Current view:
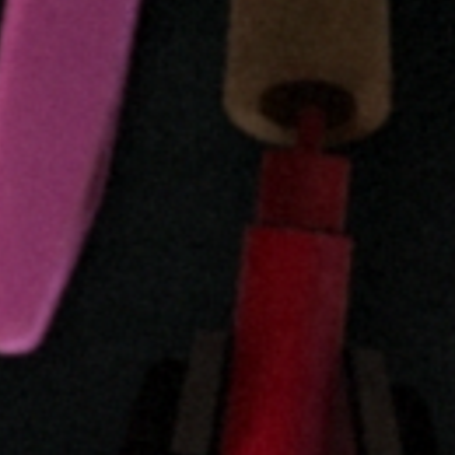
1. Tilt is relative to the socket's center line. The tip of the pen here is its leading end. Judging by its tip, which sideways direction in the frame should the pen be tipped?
Left
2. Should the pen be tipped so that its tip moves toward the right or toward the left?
Its tip should move toward the left.
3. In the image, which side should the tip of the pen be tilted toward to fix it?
Left
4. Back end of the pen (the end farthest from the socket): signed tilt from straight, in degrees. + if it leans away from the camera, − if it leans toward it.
25°
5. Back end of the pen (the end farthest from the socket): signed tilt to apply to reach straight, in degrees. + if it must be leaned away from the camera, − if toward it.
-25°
